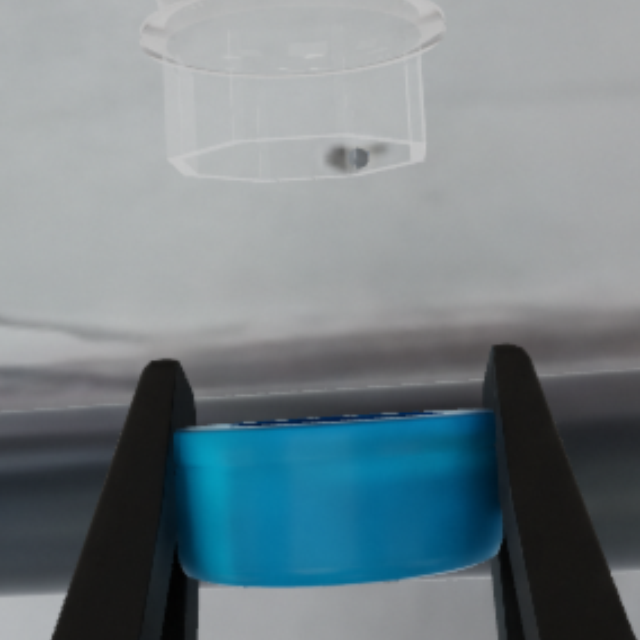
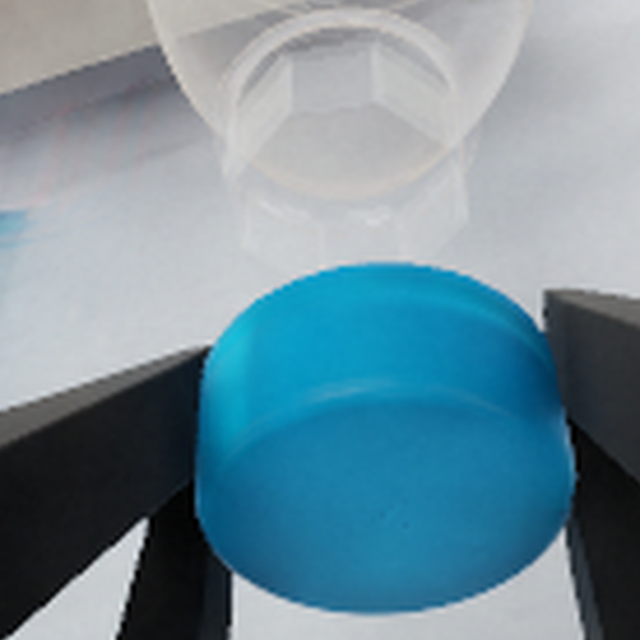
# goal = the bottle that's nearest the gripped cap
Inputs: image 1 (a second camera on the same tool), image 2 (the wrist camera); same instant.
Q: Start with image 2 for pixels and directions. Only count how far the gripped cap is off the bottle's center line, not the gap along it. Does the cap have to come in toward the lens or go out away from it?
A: in
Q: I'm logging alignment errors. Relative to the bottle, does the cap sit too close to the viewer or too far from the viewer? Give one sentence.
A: It sits too far from the viewer.
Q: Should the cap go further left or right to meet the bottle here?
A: left
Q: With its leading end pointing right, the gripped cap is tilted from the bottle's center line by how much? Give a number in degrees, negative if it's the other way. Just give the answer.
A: 0
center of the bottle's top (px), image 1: [300, 160]
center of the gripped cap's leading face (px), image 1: [334, 419]
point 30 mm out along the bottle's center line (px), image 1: [316, 460]
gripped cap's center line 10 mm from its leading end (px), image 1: [340, 520]
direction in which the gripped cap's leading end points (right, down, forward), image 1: [-0.06, -0.99, 0.13]
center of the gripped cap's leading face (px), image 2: [379, 396]
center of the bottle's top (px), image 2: [348, 197]
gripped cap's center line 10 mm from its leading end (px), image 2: [384, 482]
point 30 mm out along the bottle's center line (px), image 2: [356, 408]
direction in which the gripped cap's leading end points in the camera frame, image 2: [-0.07, -0.71, 0.71]
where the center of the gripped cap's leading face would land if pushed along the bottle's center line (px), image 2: [368, 217]
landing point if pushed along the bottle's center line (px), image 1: [320, 163]
